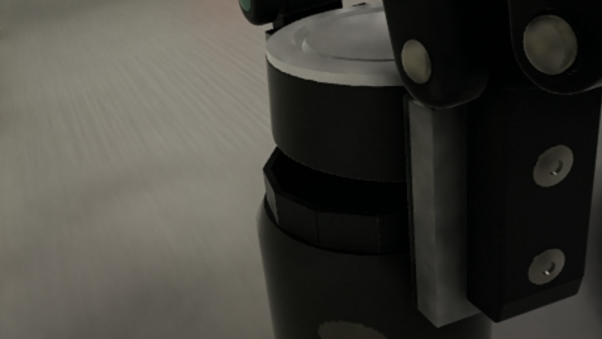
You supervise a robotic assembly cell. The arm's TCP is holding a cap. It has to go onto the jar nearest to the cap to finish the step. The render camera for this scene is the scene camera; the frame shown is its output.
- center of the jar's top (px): (364, 160)
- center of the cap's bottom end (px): (393, 125)
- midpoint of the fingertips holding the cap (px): (399, 236)
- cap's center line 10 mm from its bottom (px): (393, 70)
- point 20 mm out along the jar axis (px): (358, 52)
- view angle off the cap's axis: 66°
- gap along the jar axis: 5.3 mm
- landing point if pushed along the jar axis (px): (394, 151)

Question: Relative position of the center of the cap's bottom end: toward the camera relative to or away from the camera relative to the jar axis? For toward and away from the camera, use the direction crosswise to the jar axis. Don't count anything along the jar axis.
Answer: away

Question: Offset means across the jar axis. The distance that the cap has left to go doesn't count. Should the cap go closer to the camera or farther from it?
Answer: Closer

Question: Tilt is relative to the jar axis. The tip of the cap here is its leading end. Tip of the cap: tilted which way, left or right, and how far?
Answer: 3° to the left

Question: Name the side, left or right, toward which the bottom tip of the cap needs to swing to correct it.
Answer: right

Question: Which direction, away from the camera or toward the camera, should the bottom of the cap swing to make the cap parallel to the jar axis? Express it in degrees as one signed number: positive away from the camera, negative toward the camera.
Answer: 1

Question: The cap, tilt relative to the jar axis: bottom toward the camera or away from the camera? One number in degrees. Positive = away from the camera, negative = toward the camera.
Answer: -1
